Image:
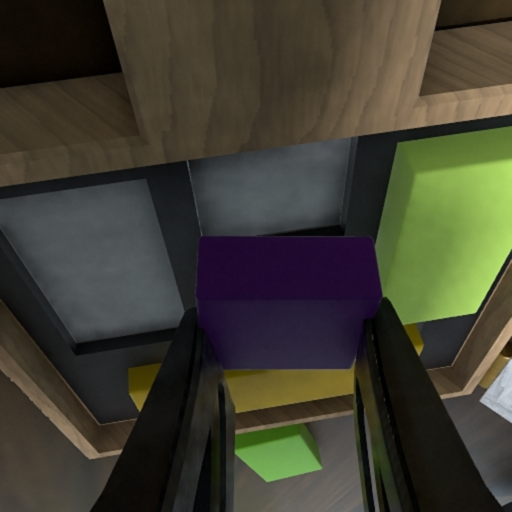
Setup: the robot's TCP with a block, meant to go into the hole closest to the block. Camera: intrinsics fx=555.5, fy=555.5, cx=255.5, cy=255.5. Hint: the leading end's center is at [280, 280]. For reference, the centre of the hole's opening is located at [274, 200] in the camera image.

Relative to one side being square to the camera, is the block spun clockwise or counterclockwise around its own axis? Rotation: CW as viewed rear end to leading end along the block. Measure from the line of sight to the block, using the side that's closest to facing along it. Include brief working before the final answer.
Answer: Across its leading end, its midline runs from [202, 280] to [358, 280]
Square to the camera, that would run from [203, 284] to [359, 276]
So it's rolled about 5° clockwise
Final answer: clockwise

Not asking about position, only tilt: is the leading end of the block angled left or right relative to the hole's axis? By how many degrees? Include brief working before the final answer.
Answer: Leading end at [280, 280]
10 mm back along its center line: [283, 332]
If it were straight, that would be at [291, 330]
The difference has a component of 8.8 px left
At about 6.1 px/mm, that's 8.8 / 6.1 = 1.4 mm
Its rear end leans asin(1.4 / 10) = 8° that way, so its leading end points right
Final answer: right, 8 degrees

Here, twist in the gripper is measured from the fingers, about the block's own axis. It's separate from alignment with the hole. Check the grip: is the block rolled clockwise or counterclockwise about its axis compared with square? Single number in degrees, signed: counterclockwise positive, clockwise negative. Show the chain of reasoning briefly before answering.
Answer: Across its leading end, its midline runs from [202, 280] to [358, 280]
Square in the fingers, that would run from [203, 285] to [359, 274]
So it's rolled about 8° clockwise
Final answer: -8

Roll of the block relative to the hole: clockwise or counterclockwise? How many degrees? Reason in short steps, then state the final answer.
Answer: Across its leading end, its midline runs from [202, 280] to [358, 280]
Matched to the hole, that would run from [202, 283] to [359, 277]
So it's rolled about 4° clockwise
Final answer: clockwise, 4 degrees

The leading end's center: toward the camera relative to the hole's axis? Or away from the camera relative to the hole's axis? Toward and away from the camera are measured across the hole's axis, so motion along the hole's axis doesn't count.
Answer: away

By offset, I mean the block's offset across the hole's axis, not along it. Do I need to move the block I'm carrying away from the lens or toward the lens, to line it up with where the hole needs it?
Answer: I need to move it toward the lens.

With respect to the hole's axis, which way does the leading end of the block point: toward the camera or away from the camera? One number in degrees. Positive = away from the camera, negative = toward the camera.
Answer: -1
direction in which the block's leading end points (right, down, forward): [-0.02, -0.83, 0.56]
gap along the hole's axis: 16.7 mm
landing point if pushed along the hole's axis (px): [264, 208]
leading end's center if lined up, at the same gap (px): [291, 272]
